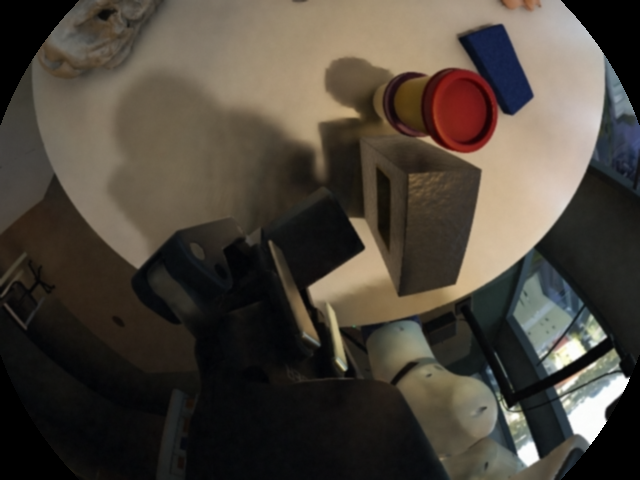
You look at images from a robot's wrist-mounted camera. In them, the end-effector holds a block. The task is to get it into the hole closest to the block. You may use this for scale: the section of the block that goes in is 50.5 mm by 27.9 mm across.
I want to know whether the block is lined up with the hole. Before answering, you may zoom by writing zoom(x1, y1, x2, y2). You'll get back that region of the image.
zoom(180, 100, 450, 370)
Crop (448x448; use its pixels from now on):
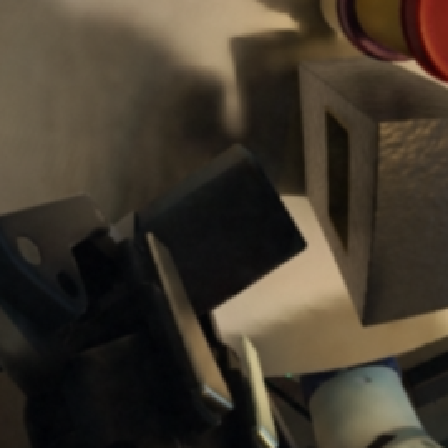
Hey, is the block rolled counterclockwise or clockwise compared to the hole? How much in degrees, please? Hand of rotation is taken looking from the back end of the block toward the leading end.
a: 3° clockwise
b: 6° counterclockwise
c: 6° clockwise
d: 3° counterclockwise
b
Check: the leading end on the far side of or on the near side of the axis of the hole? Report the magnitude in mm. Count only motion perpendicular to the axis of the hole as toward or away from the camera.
Hard to tell from this view: probably between 1.0 mm to the far side and 13.0 mm to the far side. I'd look again from closer, or from another side.
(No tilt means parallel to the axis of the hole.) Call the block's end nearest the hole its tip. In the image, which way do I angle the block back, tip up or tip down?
Tip down
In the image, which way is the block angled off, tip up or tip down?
Tip up
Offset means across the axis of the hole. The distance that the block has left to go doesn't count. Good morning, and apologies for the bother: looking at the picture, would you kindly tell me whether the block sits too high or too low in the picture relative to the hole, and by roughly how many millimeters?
Too low, by 2.0 mm
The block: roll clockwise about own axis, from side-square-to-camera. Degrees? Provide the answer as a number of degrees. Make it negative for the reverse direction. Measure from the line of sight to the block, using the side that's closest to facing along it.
25
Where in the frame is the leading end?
[274, 193]
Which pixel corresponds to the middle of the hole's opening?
[337, 180]
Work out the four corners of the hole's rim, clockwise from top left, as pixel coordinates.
[325, 108], [349, 133], [347, 252], [328, 214]
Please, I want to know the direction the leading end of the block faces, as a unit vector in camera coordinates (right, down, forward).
[0.83, -0.55, -0.05]
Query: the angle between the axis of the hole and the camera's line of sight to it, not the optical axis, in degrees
75
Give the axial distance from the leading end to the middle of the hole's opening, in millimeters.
27.1
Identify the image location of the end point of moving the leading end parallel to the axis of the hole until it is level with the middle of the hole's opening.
[334, 185]
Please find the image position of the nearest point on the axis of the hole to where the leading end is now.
[275, 188]
